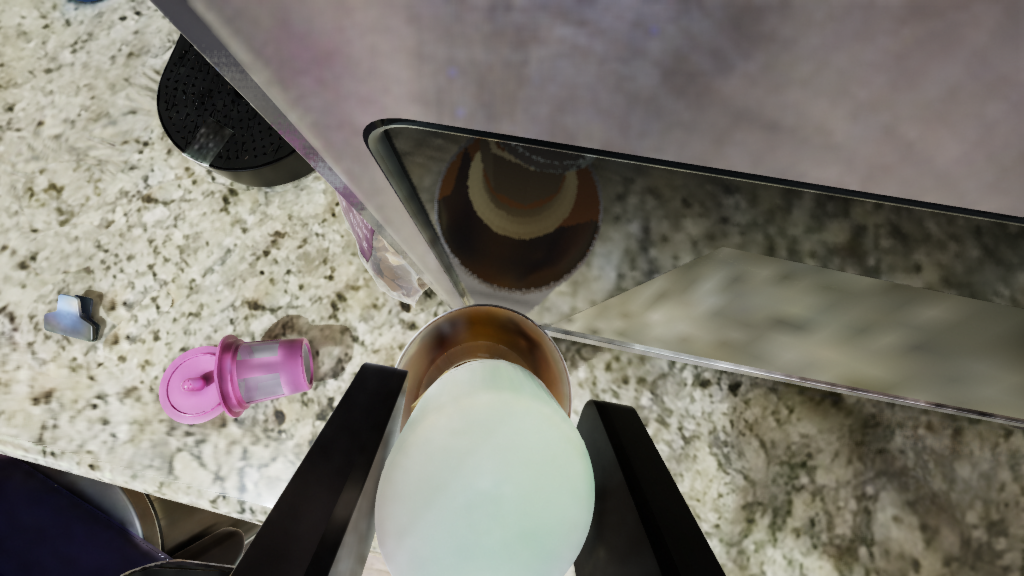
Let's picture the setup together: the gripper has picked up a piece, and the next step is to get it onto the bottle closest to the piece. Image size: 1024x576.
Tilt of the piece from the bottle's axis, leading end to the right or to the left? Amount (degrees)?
left, 5°

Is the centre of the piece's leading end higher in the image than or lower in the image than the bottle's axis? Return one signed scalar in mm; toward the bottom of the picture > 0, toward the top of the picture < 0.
0.9

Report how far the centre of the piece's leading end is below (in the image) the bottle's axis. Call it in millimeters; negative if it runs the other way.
0.9

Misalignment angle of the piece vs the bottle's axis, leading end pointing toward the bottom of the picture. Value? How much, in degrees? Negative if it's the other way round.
-6

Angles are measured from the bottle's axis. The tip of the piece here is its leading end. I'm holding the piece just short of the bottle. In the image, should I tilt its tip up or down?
Down
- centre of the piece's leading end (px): (485, 438)
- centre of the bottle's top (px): (469, 429)
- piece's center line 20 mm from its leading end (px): (493, 482)
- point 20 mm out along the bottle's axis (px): (460, 454)
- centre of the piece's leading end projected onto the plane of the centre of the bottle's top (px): (486, 434)
